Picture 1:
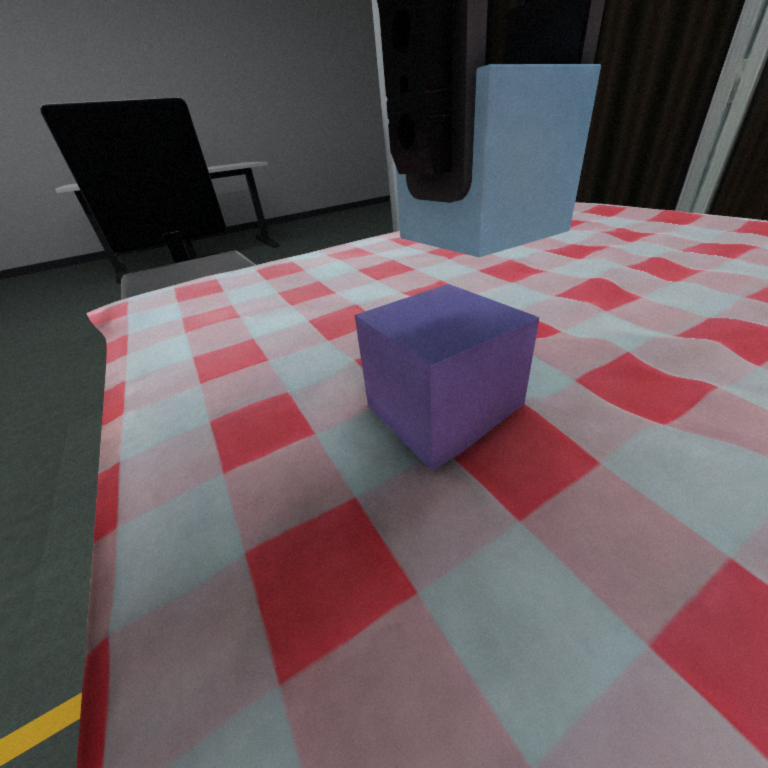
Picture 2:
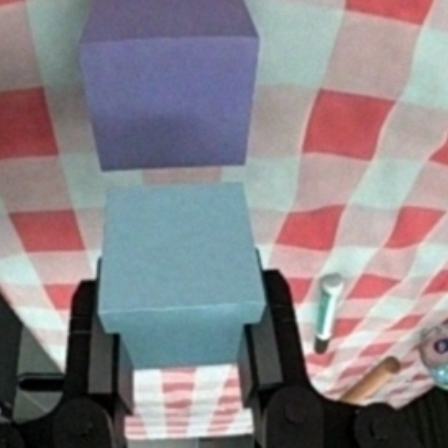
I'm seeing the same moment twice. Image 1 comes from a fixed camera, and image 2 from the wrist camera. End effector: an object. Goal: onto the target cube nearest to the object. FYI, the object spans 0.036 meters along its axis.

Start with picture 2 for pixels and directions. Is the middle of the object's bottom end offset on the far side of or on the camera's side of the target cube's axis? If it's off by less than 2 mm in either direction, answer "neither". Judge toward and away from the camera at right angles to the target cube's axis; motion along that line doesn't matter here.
far side
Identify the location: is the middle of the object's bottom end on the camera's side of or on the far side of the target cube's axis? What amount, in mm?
17.6 mm to the far side
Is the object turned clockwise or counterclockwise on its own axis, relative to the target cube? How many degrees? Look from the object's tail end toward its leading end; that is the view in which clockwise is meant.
0°
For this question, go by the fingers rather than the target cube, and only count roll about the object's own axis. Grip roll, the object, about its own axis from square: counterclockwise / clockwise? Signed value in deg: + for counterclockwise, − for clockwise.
-1
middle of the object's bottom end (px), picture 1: (480, 235)
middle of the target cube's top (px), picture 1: (441, 315)
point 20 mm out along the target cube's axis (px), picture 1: (441, 263)
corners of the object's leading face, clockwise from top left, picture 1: (399, 238), (480, 219), (570, 231), (479, 258)
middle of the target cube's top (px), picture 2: (170, 110)
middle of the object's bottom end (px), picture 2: (176, 227)
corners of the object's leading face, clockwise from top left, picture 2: (107, 187), (243, 180), (231, 258), (123, 264)
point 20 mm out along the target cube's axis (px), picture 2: (172, 153)
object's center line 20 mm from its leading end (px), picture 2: (180, 286)
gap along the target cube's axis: 31.8 mm
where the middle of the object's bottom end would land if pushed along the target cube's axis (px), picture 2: (173, 153)
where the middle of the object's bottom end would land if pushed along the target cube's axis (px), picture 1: (474, 330)
